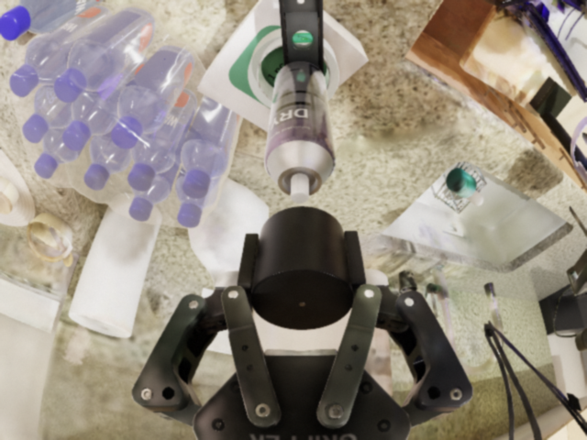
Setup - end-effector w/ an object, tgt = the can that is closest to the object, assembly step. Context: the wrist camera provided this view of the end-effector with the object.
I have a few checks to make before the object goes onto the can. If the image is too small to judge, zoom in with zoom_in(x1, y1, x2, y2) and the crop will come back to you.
zoom_in(210, 170, 370, 330)
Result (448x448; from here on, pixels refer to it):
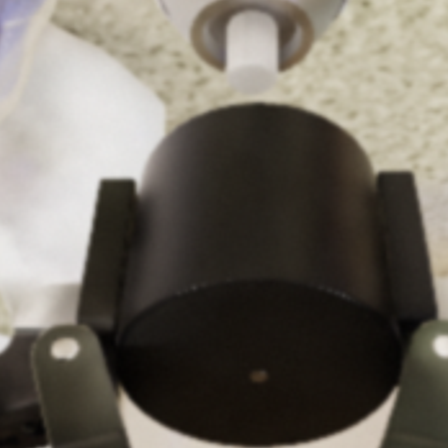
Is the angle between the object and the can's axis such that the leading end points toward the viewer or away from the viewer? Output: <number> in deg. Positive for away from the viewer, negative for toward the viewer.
15
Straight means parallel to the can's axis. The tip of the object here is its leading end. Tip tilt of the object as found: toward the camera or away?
As found, the tip is tilted 15° away from the camera.
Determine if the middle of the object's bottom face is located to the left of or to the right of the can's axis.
right
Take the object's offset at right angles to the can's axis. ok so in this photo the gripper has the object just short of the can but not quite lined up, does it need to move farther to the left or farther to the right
farther to the left
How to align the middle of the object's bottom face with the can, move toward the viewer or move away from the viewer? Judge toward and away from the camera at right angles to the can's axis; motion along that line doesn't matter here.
toward
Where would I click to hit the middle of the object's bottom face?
(258, 198)
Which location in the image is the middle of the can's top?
(251, 81)
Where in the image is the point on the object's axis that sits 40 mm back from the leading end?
(258, 344)
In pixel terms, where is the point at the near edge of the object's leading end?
(259, 101)
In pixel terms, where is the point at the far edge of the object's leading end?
(257, 278)
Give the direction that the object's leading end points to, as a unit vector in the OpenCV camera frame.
[0.02, -0.62, 0.79]
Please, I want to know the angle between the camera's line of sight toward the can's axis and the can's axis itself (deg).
50°
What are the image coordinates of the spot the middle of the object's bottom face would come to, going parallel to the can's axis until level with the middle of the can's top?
(258, 97)
